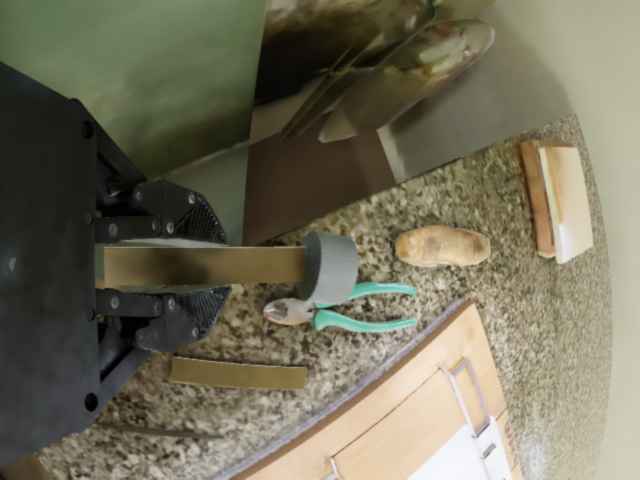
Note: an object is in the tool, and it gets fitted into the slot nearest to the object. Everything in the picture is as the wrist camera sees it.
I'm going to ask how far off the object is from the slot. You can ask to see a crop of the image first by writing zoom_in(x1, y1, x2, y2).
zoom_in(190, 150, 400, 360)
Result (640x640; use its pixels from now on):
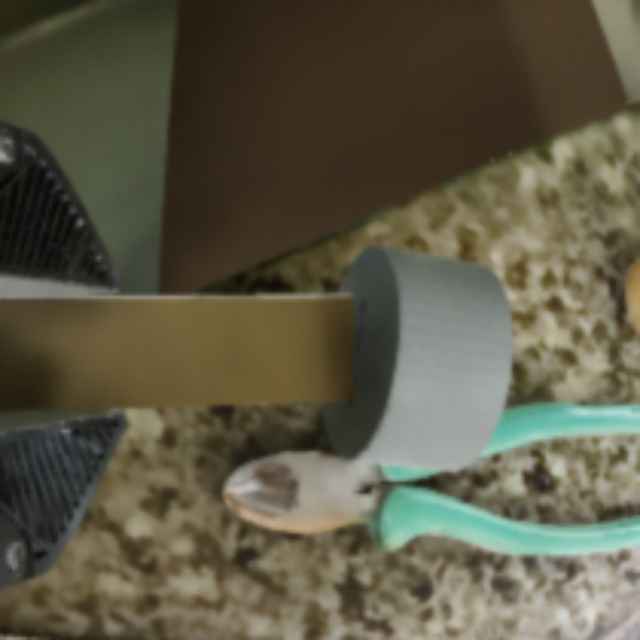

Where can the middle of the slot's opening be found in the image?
(357, 352)

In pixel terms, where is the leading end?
(353, 347)

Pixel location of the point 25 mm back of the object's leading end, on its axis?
(245, 349)

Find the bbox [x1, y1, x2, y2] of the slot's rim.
[348, 301, 365, 404]

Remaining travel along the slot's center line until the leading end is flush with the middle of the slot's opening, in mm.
5 mm

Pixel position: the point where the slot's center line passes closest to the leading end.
(335, 349)

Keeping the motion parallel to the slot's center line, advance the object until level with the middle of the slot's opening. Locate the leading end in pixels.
(376, 350)

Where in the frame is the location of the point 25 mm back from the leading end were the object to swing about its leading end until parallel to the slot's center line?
(246, 331)

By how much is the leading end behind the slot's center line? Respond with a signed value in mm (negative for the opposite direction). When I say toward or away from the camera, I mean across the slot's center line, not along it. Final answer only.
-13

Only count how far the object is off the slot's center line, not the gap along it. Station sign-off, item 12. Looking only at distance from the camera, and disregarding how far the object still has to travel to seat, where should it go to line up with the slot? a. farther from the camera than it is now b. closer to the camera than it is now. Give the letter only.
a

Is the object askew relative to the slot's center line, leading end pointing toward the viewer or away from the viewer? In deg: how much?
away, 0.2°
